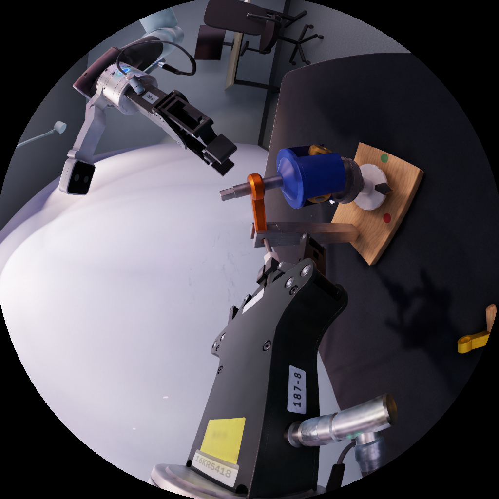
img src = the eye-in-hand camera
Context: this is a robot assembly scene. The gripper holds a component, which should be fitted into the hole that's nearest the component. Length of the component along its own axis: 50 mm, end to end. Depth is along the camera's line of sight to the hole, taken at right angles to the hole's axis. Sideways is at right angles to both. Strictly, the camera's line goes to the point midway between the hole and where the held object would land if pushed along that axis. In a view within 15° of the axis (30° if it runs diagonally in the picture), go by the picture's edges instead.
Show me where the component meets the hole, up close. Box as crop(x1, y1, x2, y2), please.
crop(210, 200, 310, 300)
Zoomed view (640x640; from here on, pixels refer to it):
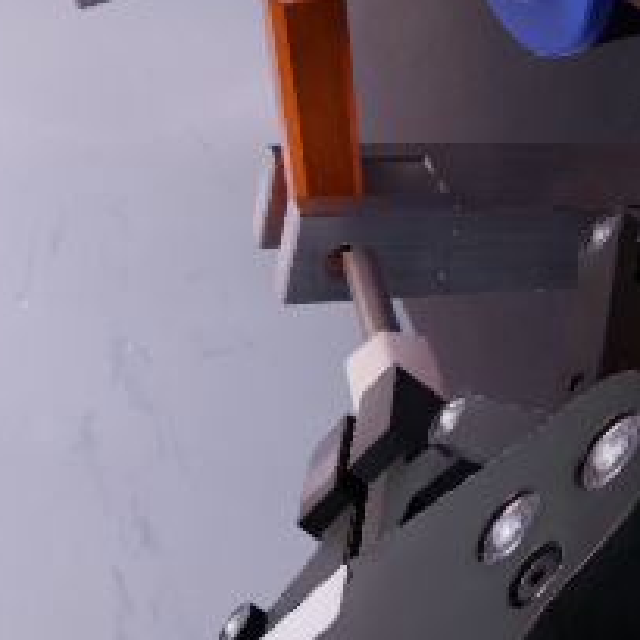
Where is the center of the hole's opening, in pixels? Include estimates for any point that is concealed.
(344, 260)
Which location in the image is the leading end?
(359, 258)
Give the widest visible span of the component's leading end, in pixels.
36 px
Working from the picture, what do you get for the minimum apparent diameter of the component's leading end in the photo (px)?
29 px
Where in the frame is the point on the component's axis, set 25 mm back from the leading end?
(386, 351)
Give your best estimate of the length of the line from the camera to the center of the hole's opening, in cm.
19.4 cm
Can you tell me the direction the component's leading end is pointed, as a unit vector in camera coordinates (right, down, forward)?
[-0.09, -0.60, 0.79]
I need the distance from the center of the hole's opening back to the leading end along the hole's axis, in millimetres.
4.2 mm
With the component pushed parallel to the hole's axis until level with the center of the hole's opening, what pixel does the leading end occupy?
(352, 242)
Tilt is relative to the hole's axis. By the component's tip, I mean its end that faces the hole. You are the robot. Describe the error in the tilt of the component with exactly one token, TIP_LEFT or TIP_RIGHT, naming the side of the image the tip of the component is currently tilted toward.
TIP_RIGHT
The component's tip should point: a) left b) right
a
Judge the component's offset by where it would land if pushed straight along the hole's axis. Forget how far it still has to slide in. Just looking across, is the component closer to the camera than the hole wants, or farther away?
closer
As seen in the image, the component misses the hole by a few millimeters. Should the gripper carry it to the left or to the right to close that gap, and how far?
To the left, 2.5 mm
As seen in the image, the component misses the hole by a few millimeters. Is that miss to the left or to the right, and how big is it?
To the right, 2.5 mm
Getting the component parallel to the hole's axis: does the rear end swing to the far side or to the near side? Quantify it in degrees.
Far side, 8°
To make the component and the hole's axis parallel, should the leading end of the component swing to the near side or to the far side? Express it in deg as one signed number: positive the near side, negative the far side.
8
